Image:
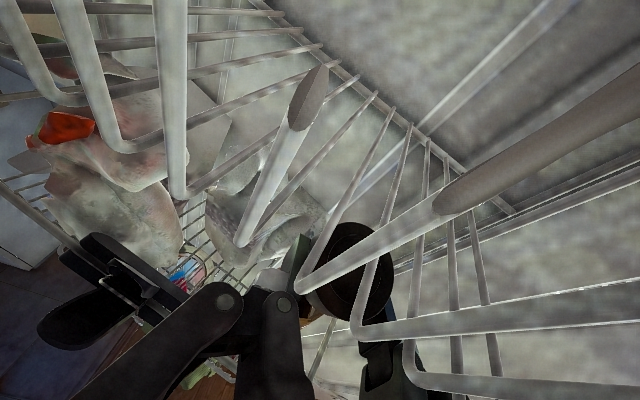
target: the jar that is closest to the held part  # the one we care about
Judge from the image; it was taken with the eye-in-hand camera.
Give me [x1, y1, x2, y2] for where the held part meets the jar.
[250, 210, 410, 370]
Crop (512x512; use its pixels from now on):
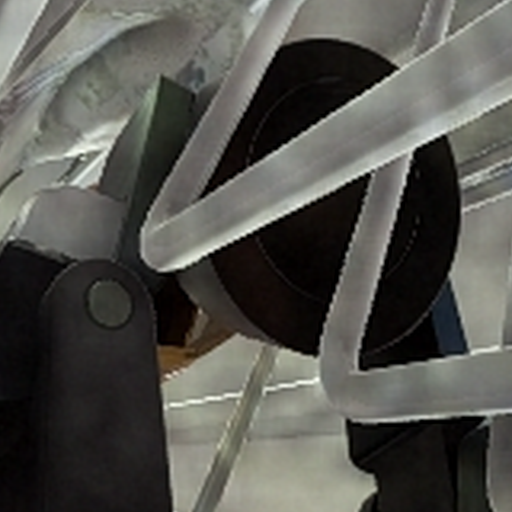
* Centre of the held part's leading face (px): (281, 191)
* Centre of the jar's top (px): (178, 247)
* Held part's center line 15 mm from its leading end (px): (328, 187)
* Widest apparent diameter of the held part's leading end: 280 px
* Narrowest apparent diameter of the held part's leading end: 234 px
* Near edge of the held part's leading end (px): (164, 253)
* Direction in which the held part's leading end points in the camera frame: [-0.40, 0.32, 0.86]
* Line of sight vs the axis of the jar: 29°
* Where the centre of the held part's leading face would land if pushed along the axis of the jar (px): (193, 242)
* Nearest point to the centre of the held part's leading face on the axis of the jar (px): (264, 197)

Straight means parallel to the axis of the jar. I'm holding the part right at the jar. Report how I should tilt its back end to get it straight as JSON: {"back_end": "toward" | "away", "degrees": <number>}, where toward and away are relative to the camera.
{"back_end": "away", "degrees": 12}

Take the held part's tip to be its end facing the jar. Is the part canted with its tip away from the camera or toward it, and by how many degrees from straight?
Tip away from the camera, 12°

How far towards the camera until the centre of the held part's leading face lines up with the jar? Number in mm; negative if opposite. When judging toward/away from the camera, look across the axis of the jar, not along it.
3.5

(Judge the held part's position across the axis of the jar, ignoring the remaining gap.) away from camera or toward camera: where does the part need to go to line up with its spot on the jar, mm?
toward camera, 3.5 mm

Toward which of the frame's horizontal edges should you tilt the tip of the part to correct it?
Toward the bottom edge

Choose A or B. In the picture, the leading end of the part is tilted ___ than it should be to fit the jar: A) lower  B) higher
B
